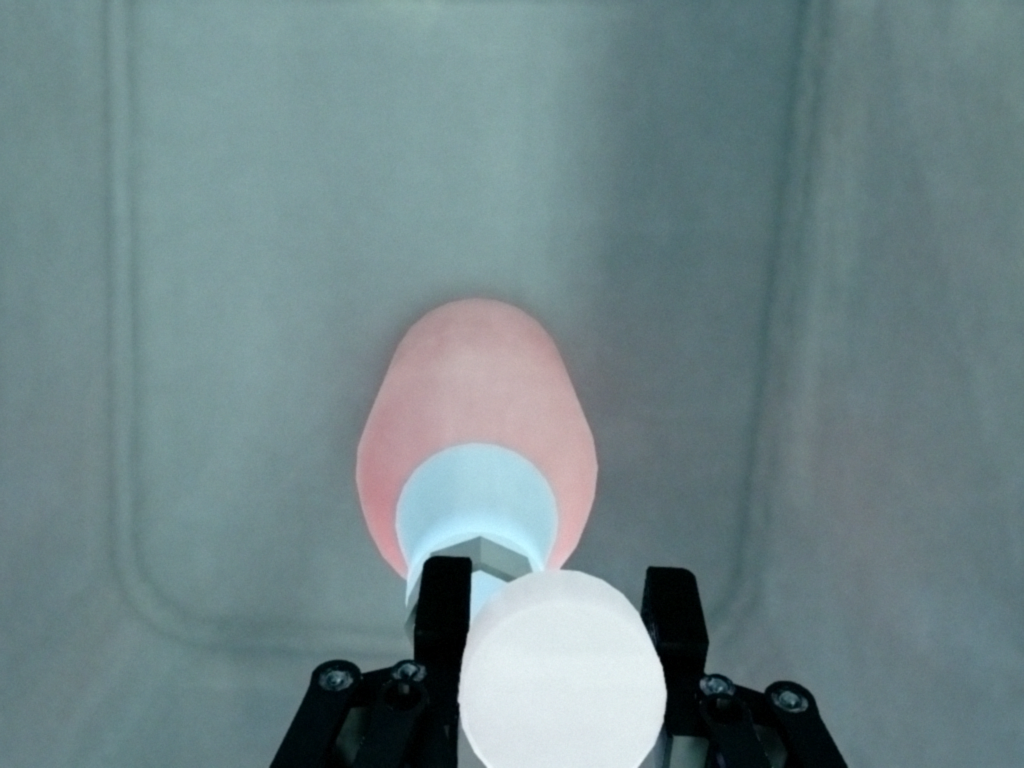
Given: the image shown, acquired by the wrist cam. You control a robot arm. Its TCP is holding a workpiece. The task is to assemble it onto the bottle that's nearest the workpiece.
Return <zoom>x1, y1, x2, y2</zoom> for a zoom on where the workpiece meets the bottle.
<zoom>250, 278, 740, 768</zoom>
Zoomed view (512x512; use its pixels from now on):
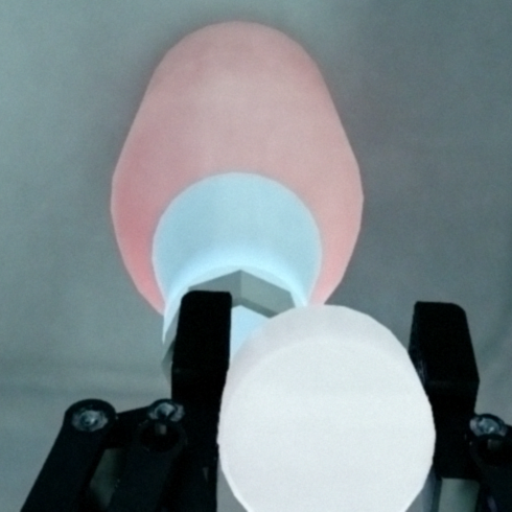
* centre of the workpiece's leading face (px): (321, 402)
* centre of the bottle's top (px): (236, 368)
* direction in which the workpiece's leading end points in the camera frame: [-0.01, -0.07, 1.00]
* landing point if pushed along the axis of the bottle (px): (314, 360)
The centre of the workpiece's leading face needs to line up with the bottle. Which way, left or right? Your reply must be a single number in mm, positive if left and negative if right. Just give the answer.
13
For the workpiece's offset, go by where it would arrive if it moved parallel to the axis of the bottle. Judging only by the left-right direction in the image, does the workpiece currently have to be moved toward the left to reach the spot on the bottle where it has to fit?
Yes
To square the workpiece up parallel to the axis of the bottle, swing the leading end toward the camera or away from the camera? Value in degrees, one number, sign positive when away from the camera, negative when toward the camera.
-8
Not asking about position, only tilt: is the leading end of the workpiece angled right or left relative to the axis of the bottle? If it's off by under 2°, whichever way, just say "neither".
neither
